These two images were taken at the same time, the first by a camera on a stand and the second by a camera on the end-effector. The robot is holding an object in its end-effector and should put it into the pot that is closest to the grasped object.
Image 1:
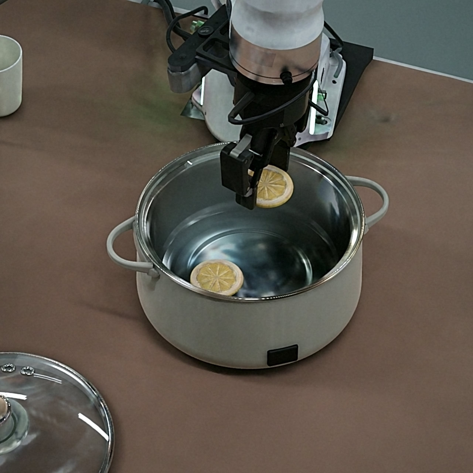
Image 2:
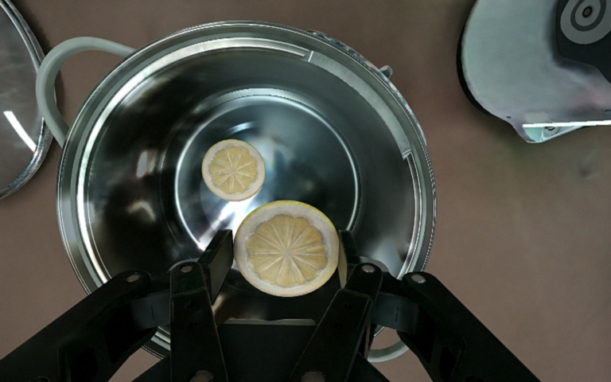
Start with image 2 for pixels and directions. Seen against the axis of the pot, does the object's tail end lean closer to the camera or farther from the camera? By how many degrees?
farther, 5.4°
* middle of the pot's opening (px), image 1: (249, 223)
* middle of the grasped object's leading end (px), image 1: (264, 187)
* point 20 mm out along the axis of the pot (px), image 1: (250, 209)
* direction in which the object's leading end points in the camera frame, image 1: [-0.06, 0.65, 0.75]
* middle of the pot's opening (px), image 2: (254, 222)
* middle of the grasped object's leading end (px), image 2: (287, 248)
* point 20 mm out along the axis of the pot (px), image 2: (250, 233)
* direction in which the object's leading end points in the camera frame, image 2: [-0.01, -0.31, 0.95]
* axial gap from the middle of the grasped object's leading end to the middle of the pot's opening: 36 mm
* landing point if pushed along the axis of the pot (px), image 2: (288, 226)
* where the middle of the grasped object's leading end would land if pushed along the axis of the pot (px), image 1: (264, 211)
